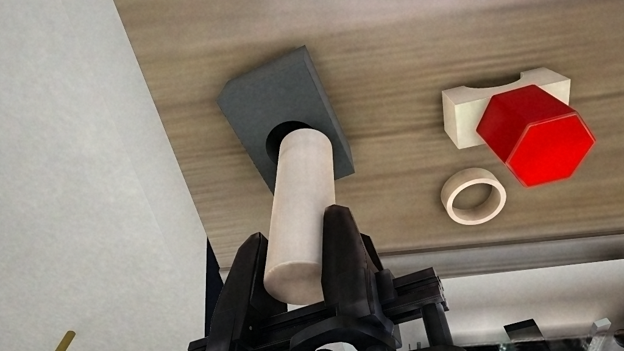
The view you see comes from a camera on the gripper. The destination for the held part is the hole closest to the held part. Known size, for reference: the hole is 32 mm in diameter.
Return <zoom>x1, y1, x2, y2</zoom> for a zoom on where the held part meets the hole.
<zoom>180, 70, 460, 350</zoom>
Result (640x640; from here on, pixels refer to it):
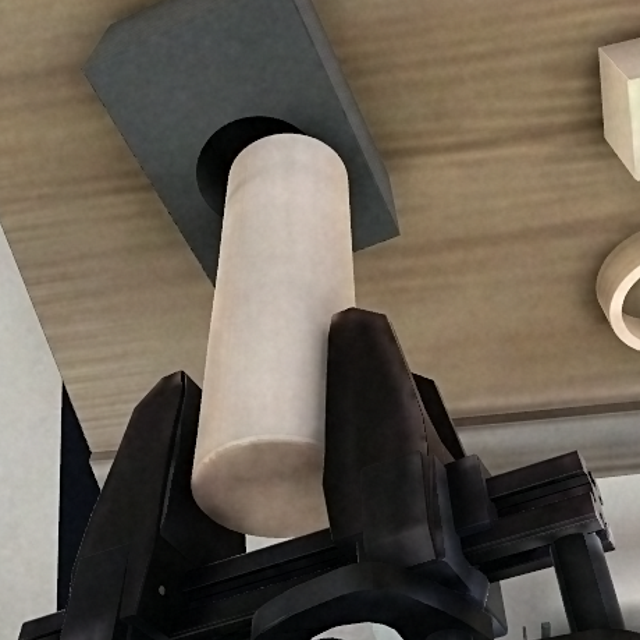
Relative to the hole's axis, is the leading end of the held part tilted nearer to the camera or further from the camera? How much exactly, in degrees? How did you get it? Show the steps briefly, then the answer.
If it were straight, the held part would be seen about 27° from end-on
It's seen about 36° from end-on
Its rear end leans 36 - 27 = 9° further from the camera, so its leading end points nearer to the camera
Answer: 9° nearer
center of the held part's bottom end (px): [288, 181]
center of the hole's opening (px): [259, 174]
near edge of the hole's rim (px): [262, 115]
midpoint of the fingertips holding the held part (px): [284, 374]
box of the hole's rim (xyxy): [196, 116, 322, 228]
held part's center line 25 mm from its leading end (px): [285, 247]
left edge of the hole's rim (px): [195, 170]
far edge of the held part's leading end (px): [284, 228]
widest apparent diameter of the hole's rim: 127 px
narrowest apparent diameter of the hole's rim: 112 px
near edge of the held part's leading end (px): [292, 131]
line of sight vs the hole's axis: 27°
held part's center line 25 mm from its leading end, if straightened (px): [286, 233]
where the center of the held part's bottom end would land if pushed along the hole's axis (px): [288, 176]
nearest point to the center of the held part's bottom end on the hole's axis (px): [259, 180]
